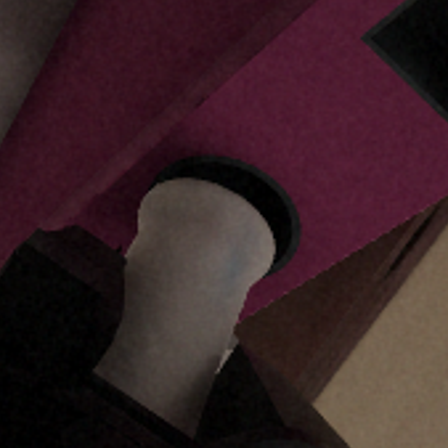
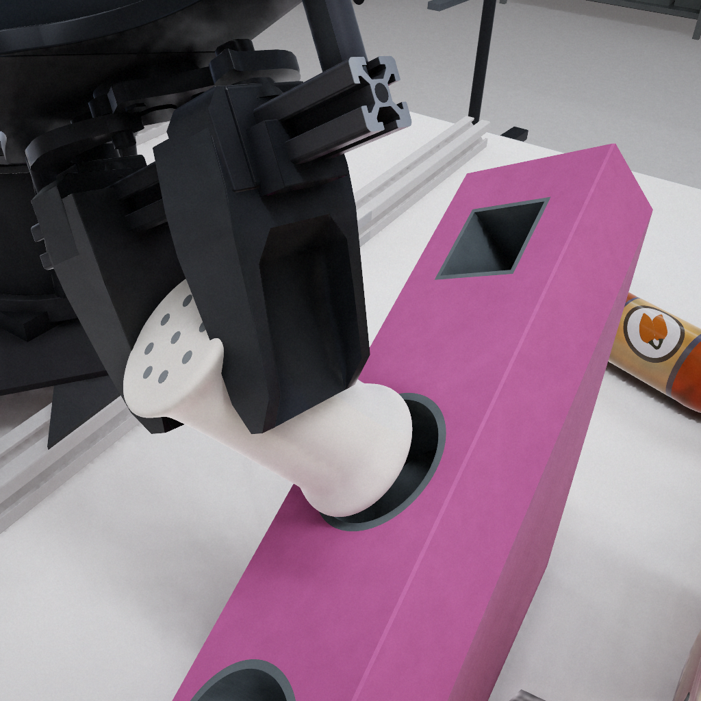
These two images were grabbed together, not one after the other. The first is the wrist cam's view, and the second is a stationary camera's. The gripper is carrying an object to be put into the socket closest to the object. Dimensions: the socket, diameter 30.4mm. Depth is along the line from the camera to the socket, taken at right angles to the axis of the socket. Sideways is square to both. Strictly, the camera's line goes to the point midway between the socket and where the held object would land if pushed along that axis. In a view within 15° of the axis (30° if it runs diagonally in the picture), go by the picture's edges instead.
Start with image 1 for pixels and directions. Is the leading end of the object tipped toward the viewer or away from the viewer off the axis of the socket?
toward
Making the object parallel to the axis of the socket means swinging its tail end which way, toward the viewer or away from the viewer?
toward
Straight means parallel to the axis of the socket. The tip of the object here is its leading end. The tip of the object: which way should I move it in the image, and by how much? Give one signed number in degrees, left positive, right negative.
3°
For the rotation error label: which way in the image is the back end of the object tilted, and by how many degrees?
Left, 3°
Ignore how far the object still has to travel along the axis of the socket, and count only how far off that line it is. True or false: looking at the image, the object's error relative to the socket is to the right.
False
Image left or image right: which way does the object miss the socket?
Image left
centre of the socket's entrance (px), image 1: [221, 221]
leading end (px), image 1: [207, 230]
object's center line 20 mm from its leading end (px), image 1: [171, 305]
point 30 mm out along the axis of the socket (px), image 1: [182, 327]
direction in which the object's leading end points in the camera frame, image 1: [0.35, -0.58, 0.74]
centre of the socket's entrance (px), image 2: [377, 458]
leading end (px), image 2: [357, 450]
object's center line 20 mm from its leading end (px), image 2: [292, 410]
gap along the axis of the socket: 4.2 mm
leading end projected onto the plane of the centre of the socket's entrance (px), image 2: [369, 461]
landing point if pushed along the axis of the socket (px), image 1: [211, 217]
